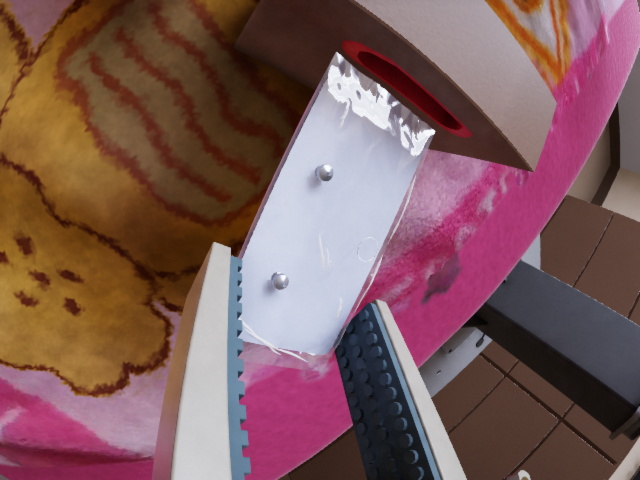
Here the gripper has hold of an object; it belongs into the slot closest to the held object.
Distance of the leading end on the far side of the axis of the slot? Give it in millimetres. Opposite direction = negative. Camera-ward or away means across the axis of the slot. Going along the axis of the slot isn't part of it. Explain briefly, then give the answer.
Leading end at (391, 93), slot at (415, 93)
Gap along the axis ≈ 4.9 mm
Pushed straight in, it lands at (398, 78)
Its miss has a component of 6.3 px towards the camera
Scale that way ≈ 1.32 px/mm
Offset = 6.3 / 1.32 = 4.8 mm
Answer: -4.8
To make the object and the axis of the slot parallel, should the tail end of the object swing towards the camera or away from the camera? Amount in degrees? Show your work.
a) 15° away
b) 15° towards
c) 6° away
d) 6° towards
Leading end at (391, 93)
50 mm back along its center line: (311, 266)
If it were straight, that would be at (311, 262)
The difference has a component of 4.9 px towards the camera
At about 0.97 px/mm, that's 4.9 / 0.97 = 5.1 mm
Its tail end leans asin(5.1 / 50) = 6° that way, so its leading end points away from the camera
Answer: c
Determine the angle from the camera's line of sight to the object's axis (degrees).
64°
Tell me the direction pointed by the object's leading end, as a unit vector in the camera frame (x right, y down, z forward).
[0.42, -0.90, -0.07]
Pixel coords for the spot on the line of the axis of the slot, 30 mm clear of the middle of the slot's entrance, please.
(371, 187)
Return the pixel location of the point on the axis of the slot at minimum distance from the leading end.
(408, 108)
